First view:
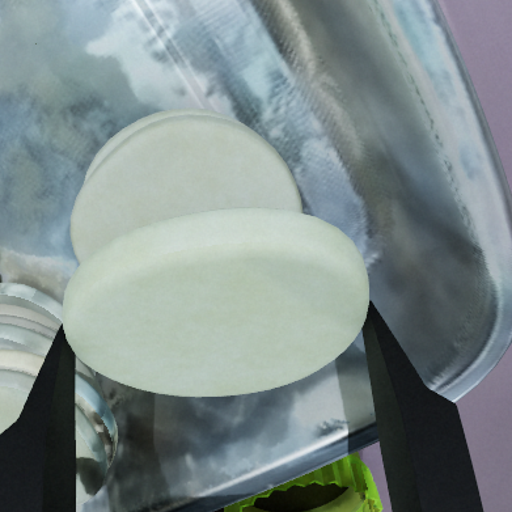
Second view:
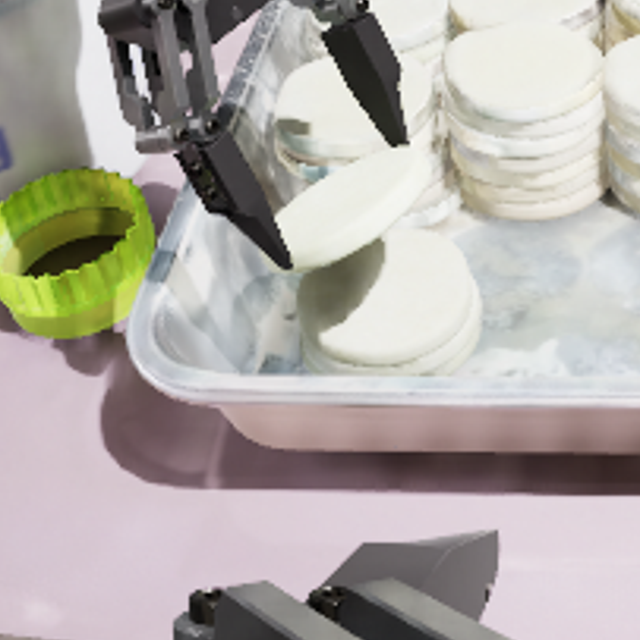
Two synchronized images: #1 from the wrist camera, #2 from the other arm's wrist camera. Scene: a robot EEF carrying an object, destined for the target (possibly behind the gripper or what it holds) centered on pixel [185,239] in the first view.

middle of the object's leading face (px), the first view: [217, 306]
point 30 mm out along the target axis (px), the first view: [179, 284]
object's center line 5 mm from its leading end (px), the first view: [218, 324]
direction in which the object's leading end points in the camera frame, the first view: [-0.10, -0.86, 0.50]
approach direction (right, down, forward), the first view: [-0.09, -0.53, 0.85]
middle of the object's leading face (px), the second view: [350, 218]
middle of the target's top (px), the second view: [382, 283]
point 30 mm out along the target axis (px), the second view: [372, 226]
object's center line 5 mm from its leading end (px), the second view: [344, 207]
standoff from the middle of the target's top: 41.1 mm
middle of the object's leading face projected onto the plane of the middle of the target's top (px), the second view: [366, 297]
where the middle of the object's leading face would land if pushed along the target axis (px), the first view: [216, 239]
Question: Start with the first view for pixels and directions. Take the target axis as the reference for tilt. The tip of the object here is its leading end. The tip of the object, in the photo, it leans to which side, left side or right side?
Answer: left
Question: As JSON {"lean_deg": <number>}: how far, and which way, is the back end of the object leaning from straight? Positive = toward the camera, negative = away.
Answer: {"lean_deg": -28}
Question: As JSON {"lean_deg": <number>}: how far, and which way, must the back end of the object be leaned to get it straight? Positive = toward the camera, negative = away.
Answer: {"lean_deg": 28}
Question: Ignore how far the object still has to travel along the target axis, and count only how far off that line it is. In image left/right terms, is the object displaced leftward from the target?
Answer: No
